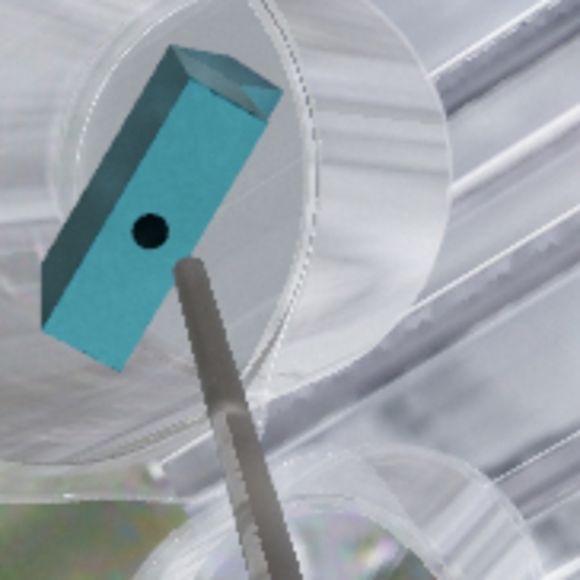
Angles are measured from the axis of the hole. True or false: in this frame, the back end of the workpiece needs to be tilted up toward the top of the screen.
True
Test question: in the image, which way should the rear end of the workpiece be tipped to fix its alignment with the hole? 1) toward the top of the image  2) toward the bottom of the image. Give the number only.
1
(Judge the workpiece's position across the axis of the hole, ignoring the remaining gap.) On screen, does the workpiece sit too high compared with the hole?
No
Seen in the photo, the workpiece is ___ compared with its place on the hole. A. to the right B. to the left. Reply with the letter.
A
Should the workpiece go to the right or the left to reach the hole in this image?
The left
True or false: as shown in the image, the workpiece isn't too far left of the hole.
True
